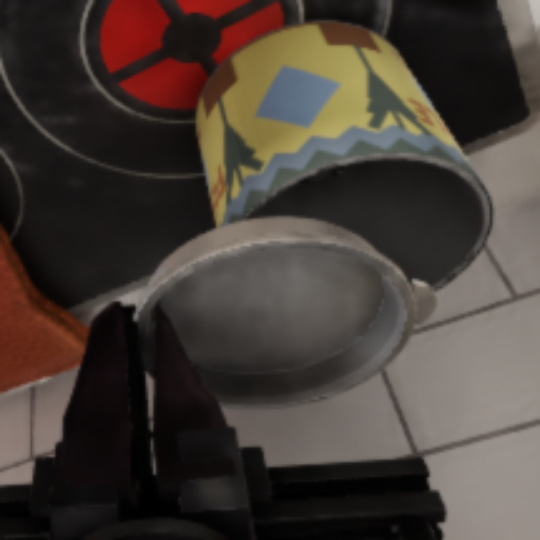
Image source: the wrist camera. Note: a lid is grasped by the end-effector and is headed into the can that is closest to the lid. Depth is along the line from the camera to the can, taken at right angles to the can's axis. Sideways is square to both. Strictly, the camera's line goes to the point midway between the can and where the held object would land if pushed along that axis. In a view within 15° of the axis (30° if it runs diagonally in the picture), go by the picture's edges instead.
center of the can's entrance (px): [356, 248]
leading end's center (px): [264, 300]
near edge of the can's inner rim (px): [336, 167]
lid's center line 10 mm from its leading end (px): [272, 336]
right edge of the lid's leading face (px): [386, 271]
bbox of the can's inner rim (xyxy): [233, 160, 483, 318]
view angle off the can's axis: 55.0 degrees
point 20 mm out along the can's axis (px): [386, 322]
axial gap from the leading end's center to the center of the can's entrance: 6 mm
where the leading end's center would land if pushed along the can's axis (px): [259, 279]

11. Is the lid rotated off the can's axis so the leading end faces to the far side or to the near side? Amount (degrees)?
far side, 3.3 degrees

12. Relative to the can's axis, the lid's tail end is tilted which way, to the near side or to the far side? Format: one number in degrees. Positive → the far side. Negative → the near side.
-3.3

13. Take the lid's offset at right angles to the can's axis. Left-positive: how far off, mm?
24 mm

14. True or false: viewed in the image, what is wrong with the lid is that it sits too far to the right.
False

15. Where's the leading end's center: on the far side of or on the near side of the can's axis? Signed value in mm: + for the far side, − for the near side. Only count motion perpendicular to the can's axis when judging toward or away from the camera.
3

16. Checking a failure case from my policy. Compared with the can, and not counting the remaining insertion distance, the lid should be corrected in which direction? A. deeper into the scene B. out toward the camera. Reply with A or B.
B
